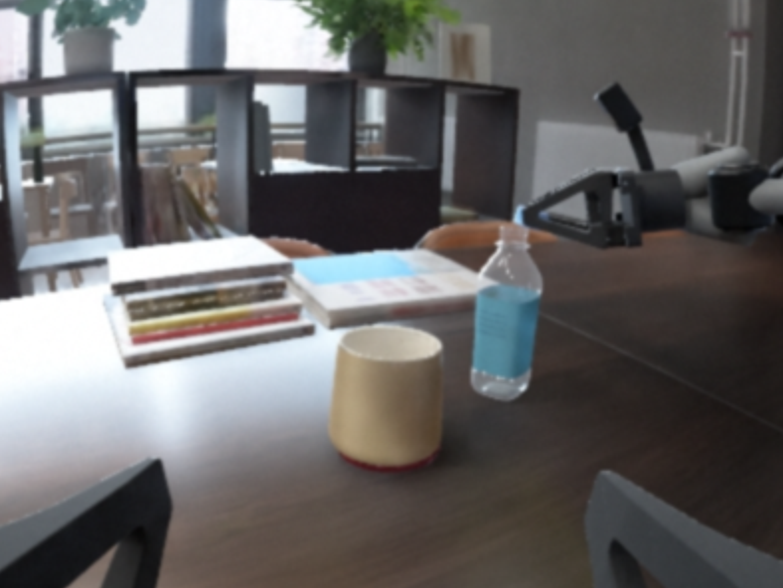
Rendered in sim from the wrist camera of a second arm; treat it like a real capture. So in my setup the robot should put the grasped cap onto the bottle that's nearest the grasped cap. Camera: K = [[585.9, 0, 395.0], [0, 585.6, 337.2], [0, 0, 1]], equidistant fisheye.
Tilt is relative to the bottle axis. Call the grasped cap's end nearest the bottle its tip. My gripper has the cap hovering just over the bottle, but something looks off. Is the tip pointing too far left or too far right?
Too far left.
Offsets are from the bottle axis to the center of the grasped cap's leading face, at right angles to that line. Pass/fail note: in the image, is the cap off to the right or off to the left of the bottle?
Off to the right
